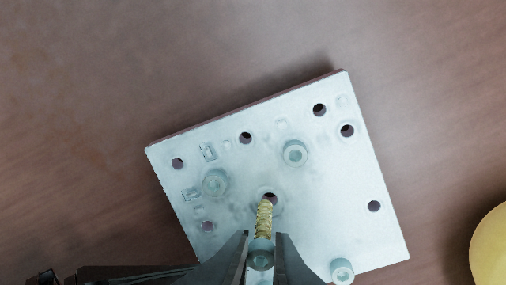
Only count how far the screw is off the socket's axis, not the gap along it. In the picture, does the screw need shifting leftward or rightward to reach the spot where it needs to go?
It needs shifting rightward.
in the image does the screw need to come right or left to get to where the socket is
right
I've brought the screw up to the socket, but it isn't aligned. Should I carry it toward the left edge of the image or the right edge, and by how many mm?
The right edge, 2.1 mm
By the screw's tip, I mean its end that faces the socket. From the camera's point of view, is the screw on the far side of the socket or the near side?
The far side
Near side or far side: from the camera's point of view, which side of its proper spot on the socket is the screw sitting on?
Far side
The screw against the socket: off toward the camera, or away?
away
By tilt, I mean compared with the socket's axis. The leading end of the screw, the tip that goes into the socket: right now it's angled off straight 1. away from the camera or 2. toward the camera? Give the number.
2
